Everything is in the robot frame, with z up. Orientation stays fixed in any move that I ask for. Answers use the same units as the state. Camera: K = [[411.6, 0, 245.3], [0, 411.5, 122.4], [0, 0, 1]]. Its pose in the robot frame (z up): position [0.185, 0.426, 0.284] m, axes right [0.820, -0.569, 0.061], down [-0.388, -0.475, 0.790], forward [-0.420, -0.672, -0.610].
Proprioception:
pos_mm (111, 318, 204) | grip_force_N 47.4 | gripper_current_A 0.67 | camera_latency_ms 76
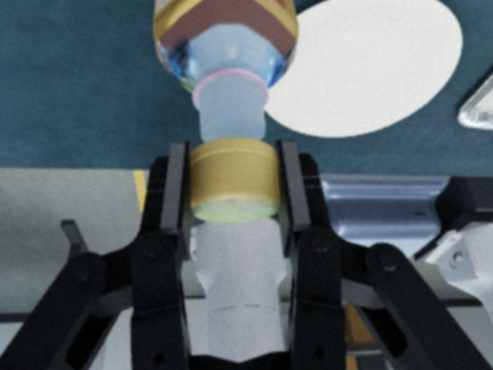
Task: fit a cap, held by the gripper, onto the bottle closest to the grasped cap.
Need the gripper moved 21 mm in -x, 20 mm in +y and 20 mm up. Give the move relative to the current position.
(-21, 20, 20)
